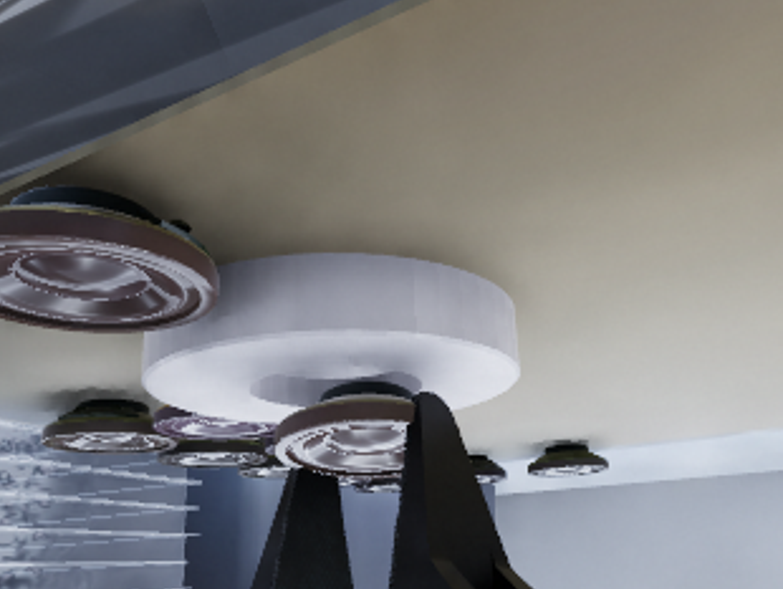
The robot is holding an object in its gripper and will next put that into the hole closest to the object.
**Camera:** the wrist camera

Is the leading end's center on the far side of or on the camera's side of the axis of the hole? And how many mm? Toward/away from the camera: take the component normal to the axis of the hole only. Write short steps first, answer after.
Leading end at (367, 398), hole at (336, 389)
Gap along the axis ≈ 3.2 mm
Pushed straight in, it lands at (367, 381)
Its miss has a component of 7.4 px towards the camera
Scale that way ≈ 1.28 px/mm
Offset = 7.4 / 1.28 = 5.8 mm
=> 5.8 mm to the camera's side
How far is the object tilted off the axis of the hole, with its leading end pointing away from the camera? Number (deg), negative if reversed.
9
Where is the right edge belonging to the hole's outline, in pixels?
(422, 386)
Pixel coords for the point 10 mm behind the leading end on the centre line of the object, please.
(368, 450)
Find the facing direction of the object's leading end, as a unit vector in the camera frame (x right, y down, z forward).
[-0.04, -0.91, 0.42]
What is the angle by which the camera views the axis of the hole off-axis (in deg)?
76
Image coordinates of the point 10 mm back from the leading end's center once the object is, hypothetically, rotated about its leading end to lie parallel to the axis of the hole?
(369, 452)
